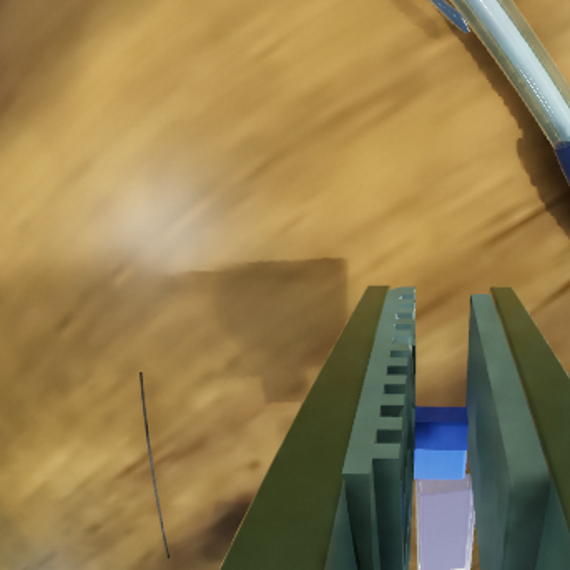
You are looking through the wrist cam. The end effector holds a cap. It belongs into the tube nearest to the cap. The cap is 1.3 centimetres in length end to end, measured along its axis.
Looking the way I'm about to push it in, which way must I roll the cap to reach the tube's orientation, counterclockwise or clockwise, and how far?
Counterclockwise, 10°.
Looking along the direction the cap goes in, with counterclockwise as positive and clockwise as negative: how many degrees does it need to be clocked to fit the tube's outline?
10°
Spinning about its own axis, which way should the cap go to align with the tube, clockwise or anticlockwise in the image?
It should go anticlockwise.
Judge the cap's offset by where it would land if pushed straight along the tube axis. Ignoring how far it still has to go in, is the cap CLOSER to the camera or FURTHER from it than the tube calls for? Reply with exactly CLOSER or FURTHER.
CLOSER
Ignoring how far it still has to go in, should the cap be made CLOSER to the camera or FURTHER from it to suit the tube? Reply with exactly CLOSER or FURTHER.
FURTHER
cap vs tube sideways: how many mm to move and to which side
2 mm, right
